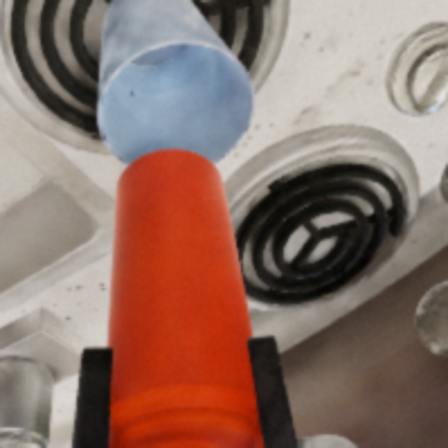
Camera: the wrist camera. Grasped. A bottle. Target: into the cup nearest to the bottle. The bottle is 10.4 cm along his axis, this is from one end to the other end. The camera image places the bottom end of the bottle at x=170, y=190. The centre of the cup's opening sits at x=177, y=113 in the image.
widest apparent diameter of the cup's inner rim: 152 px
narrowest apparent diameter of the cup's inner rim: 127 px
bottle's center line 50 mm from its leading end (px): x=178, y=316
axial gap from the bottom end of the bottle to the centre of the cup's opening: 7.7 mm
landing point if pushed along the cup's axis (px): x=166, y=175
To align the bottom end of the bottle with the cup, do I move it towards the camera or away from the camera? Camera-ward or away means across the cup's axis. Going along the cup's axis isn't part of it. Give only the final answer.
towards
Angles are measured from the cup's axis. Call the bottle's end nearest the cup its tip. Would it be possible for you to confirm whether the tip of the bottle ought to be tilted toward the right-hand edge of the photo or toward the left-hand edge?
It ought to be tilted toward the left-hand edge.
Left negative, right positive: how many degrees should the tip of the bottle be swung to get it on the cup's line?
-7°
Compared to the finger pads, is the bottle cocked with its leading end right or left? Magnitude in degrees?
left, 1°
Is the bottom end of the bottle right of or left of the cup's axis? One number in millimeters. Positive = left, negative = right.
9.0
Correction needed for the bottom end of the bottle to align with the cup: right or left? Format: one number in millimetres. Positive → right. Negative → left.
9.0
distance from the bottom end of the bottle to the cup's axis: 23.2 mm
